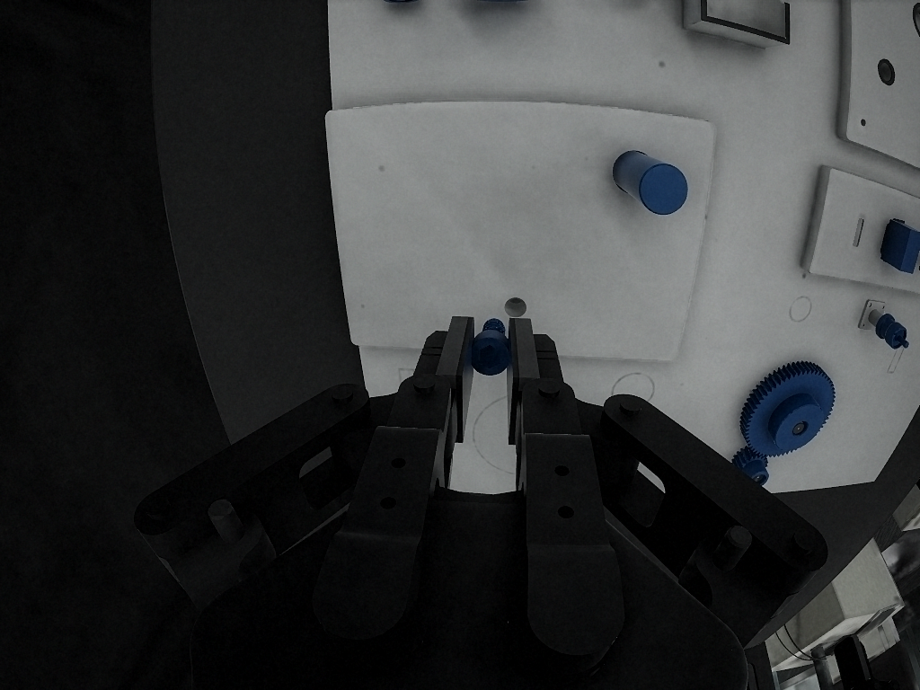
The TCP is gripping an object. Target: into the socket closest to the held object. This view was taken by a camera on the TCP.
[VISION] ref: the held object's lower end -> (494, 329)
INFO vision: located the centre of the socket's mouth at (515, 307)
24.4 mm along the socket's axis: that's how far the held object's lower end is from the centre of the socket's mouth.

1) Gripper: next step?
Tilt the object's tail end 10° away from the camera, pivoting on its leading end. Move the object 7.6 mm right and 2.3 mm away from the camera. Then push it straight in.
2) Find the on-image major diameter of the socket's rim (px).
21 px
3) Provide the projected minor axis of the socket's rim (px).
19 px
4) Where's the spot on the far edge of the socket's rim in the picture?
(514, 317)
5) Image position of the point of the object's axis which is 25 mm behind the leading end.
(490, 353)
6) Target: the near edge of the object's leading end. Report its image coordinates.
(495, 318)
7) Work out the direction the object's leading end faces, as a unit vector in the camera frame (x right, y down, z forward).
[0.12, -0.34, 0.93]
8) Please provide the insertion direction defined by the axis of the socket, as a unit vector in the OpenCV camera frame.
[0.13, -0.50, 0.85]
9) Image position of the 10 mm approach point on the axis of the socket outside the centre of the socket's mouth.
(514, 318)
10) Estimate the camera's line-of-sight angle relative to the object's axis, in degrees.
18°
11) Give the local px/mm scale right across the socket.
2.4
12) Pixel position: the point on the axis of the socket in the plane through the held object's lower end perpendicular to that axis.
(514, 336)
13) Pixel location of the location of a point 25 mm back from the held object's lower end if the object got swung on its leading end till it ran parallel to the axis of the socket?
(489, 366)
